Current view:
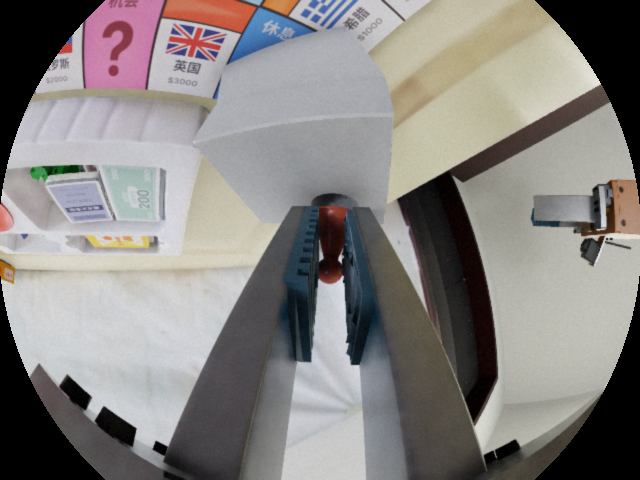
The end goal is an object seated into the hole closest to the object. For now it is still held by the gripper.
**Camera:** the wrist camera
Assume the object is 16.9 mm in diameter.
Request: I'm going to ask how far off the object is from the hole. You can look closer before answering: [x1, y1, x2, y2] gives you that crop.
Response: [260, 150, 420, 310]
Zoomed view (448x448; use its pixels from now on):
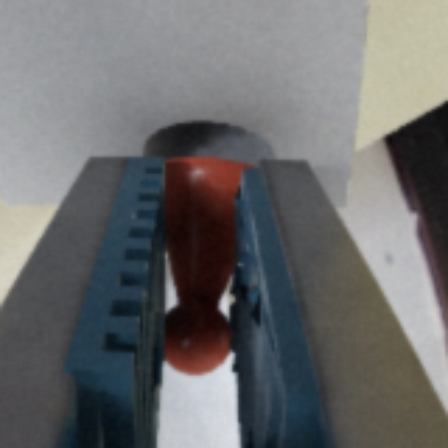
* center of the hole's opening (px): [209, 159]
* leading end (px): [209, 175]
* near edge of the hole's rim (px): [212, 121]
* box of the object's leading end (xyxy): [146, 155, 273, 192]
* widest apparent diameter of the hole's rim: 134 px
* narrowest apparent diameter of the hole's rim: 69 px
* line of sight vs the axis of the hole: 59 degrees
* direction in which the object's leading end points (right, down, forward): [0.10, -0.98, 0.15]
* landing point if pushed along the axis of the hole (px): [211, 152]

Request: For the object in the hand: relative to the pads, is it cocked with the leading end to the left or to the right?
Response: right

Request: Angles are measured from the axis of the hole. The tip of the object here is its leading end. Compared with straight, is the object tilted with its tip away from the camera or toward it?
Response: It's tilted with its tip toward the camera.

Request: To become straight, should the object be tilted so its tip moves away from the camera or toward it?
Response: It should be tilted so its tip moves away from the camera.

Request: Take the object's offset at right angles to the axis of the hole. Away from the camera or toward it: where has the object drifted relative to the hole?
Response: Toward it

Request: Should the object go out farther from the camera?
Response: Yes
